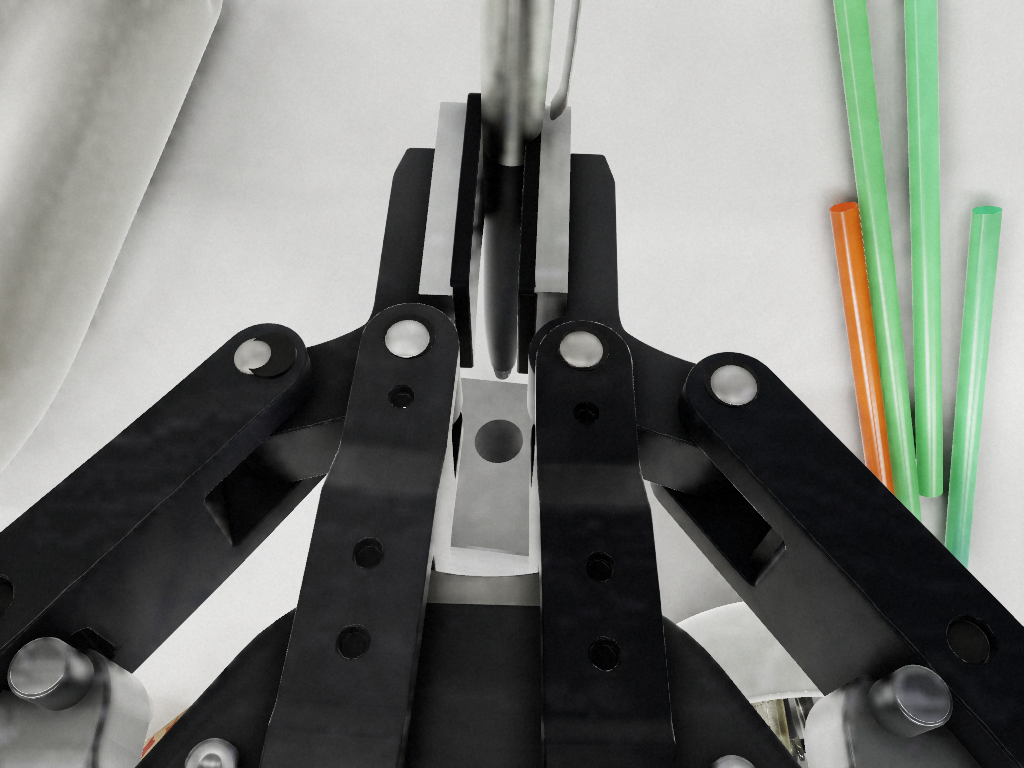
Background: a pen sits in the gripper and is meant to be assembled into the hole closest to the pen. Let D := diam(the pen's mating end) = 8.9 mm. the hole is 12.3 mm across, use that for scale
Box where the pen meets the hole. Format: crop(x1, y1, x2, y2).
crop(400, 290, 620, 510)
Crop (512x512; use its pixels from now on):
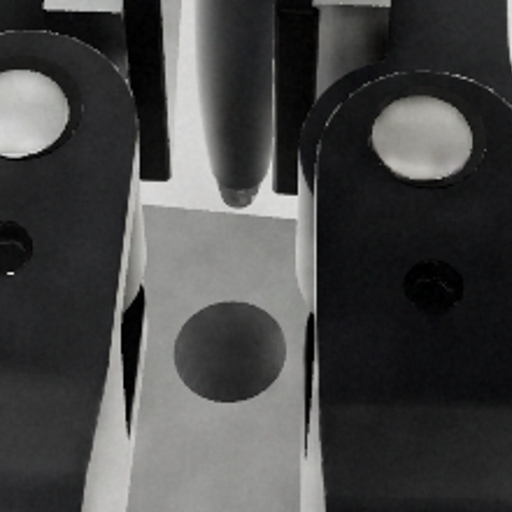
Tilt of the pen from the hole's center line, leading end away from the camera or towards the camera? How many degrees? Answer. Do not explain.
4.6° away
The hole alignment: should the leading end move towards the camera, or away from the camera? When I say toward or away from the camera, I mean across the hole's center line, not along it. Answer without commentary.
towards
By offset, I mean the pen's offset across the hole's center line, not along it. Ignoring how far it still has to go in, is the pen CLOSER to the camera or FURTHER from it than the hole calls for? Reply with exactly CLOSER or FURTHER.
FURTHER
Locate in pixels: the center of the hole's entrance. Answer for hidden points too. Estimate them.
(229, 351)
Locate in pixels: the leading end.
(238, 195)
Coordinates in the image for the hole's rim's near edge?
(238, 401)
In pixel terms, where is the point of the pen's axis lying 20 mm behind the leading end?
(242, 95)
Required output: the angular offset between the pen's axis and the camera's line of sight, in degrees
27.4
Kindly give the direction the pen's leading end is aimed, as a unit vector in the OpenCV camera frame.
[-0.03, 0.45, 0.89]
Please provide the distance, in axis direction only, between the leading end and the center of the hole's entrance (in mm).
22
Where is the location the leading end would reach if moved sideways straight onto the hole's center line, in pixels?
(210, 251)
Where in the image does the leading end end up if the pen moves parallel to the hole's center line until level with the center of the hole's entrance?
(254, 299)
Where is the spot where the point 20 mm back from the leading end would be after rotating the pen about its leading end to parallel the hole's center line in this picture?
(220, 83)
